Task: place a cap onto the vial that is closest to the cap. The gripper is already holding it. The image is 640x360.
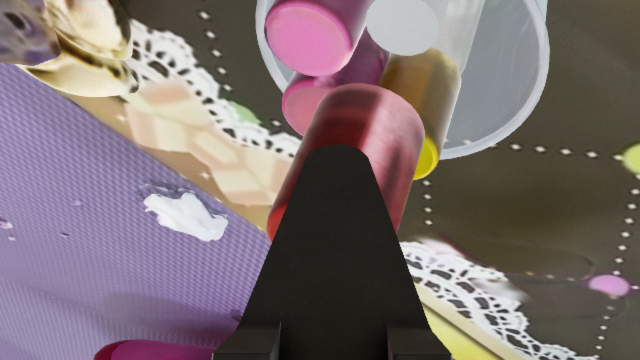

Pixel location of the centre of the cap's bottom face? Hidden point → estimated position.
(369, 126)
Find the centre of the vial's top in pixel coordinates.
(401, 25)
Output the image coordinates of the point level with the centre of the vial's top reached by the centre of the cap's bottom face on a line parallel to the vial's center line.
(404, 35)
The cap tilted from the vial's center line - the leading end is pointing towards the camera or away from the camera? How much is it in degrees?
0°
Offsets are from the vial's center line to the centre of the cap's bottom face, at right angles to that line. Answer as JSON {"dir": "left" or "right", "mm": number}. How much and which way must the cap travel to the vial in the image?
{"dir": "left", "mm": 1}
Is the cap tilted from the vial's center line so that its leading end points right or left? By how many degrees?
0°
